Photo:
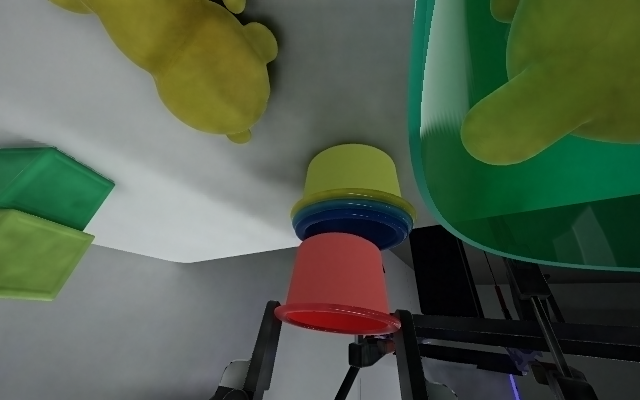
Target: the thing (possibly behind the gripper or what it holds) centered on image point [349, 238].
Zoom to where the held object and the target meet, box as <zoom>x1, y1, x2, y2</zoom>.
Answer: <zoom>230, 190, 430, 390</zoom>
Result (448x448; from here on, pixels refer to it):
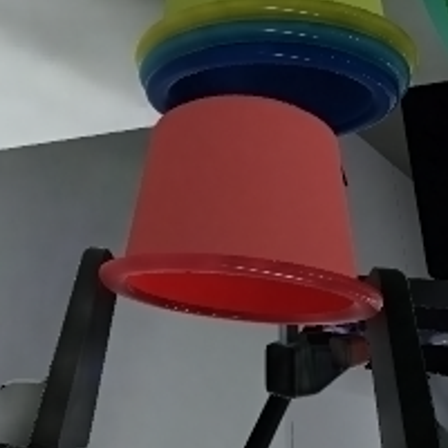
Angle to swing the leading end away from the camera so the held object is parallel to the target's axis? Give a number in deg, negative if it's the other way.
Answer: -10
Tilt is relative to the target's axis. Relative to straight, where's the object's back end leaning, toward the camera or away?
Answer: It's leaning toward the camera.
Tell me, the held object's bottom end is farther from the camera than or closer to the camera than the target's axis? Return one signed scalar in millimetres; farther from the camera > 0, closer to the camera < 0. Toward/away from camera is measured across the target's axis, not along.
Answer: +8
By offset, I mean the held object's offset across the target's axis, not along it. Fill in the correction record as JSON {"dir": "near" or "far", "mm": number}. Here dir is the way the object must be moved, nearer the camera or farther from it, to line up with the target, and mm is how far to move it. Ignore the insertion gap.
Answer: {"dir": "near", "mm": 8}
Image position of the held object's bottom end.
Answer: [243, 138]
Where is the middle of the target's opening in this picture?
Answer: [267, 109]
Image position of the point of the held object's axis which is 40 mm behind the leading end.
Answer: [237, 284]
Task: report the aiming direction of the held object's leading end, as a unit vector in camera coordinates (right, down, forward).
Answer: [0.10, -0.76, 0.64]
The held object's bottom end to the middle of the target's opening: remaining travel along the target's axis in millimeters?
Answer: 7 mm
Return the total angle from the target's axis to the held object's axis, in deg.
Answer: 10 deg
